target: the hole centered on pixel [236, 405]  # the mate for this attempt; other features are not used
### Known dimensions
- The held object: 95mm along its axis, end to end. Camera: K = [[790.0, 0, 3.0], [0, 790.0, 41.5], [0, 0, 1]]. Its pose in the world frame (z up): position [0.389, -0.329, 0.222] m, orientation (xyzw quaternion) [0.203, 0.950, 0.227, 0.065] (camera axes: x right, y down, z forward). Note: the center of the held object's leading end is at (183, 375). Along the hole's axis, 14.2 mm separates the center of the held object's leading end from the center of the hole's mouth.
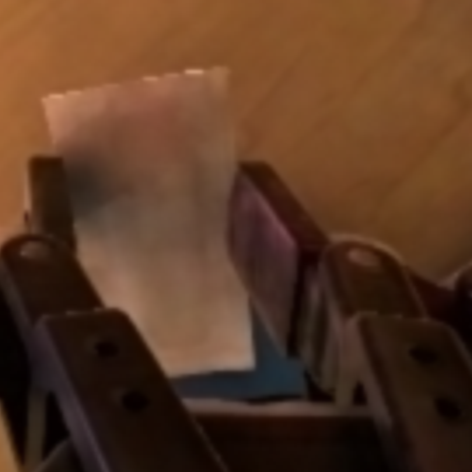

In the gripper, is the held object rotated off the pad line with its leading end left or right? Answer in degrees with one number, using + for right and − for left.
14

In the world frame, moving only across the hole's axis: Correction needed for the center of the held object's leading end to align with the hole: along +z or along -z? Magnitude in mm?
+z, 0.2 mm

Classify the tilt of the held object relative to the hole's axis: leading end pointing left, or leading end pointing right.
left

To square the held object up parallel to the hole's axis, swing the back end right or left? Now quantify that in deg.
left, 3°

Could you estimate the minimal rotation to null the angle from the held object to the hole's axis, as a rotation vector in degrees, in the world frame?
[6, -1, 3]

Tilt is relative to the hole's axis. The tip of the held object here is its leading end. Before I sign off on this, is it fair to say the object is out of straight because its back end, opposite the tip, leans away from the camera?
No

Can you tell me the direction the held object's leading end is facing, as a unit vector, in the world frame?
[0.20, 0.97, -0.11]

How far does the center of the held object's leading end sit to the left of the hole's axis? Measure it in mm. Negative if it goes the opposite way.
11.2

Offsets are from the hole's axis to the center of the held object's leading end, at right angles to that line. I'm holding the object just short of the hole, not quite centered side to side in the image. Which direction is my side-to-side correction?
Rightward.

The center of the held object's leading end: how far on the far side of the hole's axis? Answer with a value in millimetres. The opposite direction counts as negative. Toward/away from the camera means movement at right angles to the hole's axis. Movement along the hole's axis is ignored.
0.3

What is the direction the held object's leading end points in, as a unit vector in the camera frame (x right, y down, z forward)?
[0.22, 0.82, 0.53]

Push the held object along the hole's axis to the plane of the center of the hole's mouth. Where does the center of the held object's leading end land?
(193, 411)

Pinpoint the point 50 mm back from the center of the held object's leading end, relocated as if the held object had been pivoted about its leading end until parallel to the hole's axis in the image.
(145, 227)
